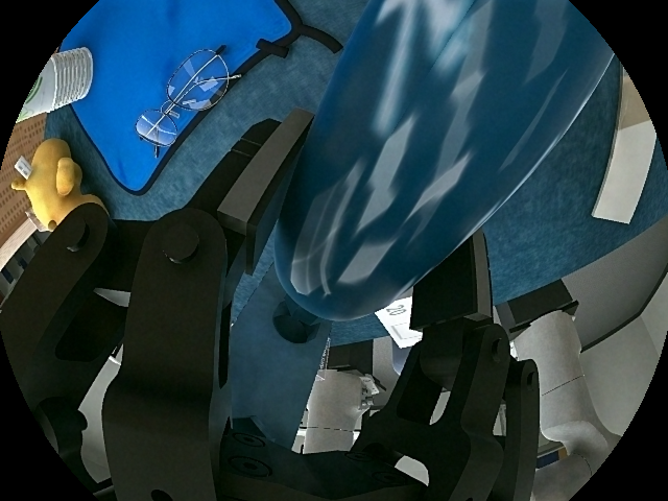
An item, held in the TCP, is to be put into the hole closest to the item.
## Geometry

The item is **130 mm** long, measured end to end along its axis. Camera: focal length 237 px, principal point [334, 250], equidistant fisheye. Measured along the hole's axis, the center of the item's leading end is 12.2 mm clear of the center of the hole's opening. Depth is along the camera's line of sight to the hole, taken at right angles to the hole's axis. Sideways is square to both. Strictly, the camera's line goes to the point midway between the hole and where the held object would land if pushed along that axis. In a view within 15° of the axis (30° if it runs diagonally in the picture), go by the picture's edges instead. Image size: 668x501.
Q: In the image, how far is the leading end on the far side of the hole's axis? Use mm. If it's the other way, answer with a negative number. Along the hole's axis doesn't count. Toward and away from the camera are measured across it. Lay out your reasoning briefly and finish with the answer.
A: Leading end at [309, 301], hole at [297, 320]
Gap along the axis ≈ 12.2 mm
Pushed straight in, it lands at [299, 314]
Its miss has a component of 6.3 px further from the camera
Scale that way ≈ 1.8 px/mm
Offset = 6.3 / 1.8 = 3.5 mm
=> 3.5
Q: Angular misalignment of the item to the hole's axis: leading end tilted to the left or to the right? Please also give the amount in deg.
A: 0°
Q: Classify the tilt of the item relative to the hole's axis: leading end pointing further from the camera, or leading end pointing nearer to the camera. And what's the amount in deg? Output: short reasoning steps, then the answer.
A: Leading end at [309, 301]
50 mm back along its center line: [364, 222]
If it were straight, that would be at [372, 212]
The difference has a component of 11.0 px nearer to the camera
At about 1.64 px/mm, that's 11.0 / 1.64 = 6.7 mm
Its rear end leans asin(6.7 / 50) = 8° that way, so its leading end points further from the camera
=> 8° further
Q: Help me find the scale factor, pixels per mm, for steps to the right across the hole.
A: 2.2
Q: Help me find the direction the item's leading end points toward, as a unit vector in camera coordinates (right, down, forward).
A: [-0.37, 0.58, 0.72]
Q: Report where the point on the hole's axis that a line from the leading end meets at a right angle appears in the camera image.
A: [306, 307]
